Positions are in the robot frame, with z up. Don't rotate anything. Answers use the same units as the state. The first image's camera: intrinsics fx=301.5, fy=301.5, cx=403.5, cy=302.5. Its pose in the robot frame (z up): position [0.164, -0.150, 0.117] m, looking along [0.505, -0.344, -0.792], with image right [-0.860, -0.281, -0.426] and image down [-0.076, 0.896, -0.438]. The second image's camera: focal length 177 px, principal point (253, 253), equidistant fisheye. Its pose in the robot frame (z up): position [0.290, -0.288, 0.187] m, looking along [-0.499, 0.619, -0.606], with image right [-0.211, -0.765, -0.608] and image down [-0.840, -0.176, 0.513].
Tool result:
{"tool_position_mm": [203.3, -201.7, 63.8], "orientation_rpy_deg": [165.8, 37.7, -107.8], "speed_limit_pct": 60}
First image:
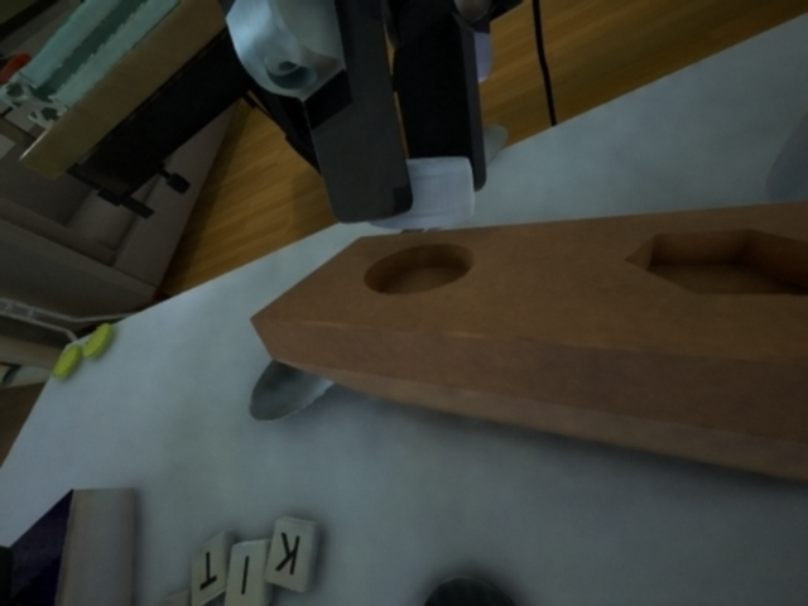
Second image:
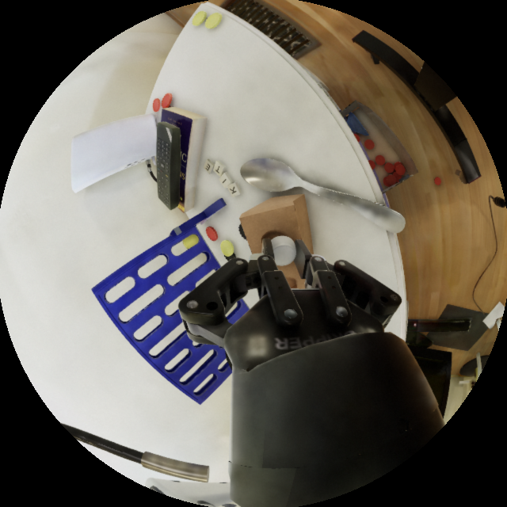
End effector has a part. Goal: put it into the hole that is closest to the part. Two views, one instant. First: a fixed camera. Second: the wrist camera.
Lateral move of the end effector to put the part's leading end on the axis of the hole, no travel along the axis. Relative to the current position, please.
[-0.1, 5.3, 3.3]
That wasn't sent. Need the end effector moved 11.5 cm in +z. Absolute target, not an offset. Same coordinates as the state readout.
[203.3, -201.7, 178.8]
